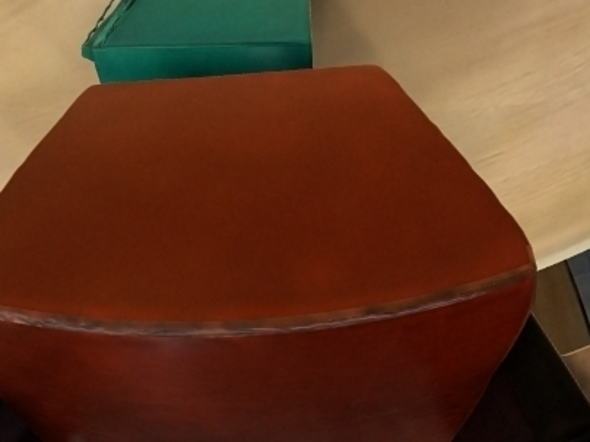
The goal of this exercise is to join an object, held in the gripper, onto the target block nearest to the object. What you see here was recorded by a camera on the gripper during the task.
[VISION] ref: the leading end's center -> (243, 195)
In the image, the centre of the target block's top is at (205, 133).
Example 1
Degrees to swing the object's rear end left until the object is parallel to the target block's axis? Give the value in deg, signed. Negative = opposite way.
4
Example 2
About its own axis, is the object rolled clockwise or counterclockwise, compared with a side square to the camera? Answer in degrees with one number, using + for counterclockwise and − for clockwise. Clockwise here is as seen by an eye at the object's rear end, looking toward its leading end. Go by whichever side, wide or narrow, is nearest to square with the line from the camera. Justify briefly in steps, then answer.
Across its leading end, its midline runs from (114, 199) to (374, 181)
Square to the camera, that would run from (112, 193) to (373, 187)
So it's rolled about 3° counterclockwise
=> 3
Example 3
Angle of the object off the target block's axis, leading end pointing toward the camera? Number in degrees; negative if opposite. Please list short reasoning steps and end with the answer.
If it were straight, the object would be seen about 51° from end-on
It's seen about 36° from end-on
Its rear end leans 51 - 36 = 15° toward the camera, so its leading end points away from the camera
=> -15
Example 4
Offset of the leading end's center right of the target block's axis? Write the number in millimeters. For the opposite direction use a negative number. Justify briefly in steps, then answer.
Leading end at (243, 195), target block at (205, 133)
Gap along the axis ≈ 14.8 mm
Pushed straight on, it lands at (250, 142)
Its miss has a component of 45.6 px right
Scale that way ≈ 4.69 px/mm
Offset = 45.6 / 4.69 = 9.7 mm
=> 9.7
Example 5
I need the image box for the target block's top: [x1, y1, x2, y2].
[80, 40, 313, 199]
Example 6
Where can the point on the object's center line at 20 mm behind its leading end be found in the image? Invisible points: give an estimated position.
(245, 269)
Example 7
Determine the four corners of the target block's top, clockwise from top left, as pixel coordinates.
(80, 46), (313, 40), (313, 199), (132, 193)
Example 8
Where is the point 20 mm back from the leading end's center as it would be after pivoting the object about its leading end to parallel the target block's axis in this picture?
(230, 287)
